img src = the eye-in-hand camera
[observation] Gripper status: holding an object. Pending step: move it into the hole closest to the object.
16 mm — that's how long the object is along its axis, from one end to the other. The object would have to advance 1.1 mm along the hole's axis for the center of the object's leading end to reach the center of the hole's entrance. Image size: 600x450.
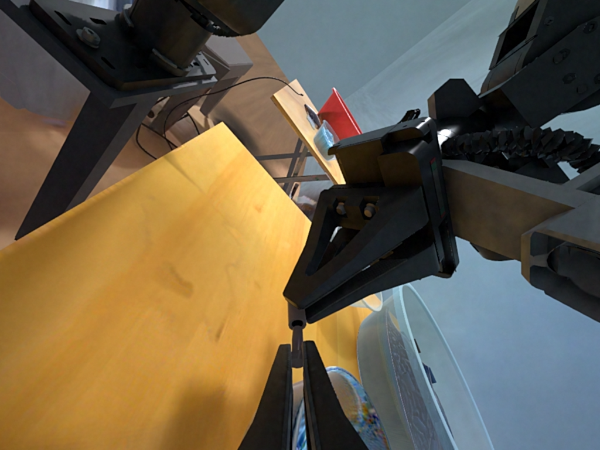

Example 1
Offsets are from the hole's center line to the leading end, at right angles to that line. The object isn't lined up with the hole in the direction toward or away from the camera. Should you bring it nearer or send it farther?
Nearer
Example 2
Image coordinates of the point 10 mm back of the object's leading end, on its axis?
(297, 349)
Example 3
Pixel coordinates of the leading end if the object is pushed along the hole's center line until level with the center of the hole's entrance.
(297, 327)
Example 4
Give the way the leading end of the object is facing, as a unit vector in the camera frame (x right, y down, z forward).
[0.01, -0.44, 0.90]
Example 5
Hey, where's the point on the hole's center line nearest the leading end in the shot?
(297, 326)
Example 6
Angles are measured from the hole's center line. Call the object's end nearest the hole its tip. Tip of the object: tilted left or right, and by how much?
Right by 4°
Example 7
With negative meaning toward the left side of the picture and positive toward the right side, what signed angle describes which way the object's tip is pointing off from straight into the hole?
+4°
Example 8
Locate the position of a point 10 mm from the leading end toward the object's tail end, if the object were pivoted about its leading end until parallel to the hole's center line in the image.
(298, 348)
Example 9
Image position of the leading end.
(297, 329)
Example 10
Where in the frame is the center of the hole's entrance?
(297, 324)
